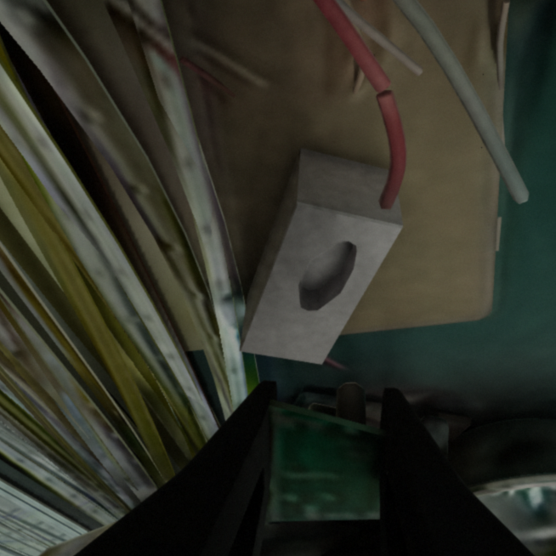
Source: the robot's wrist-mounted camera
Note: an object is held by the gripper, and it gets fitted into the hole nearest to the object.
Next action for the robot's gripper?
Tilt the object's rear end 8° further from the camera, pivoting on its leading end. Shift the object 1 mm to the left. Then guide it straight in.
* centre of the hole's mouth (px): [325, 278]
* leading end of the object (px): [327, 421]
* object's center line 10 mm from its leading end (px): [327, 470]
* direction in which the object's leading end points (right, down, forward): [-0.03, -0.51, 0.86]
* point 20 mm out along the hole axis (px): [324, 346]
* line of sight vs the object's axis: 58°
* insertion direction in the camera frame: [-0.02, -0.63, 0.78]
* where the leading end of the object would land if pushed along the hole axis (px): [327, 277]
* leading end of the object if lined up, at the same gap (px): [324, 422]
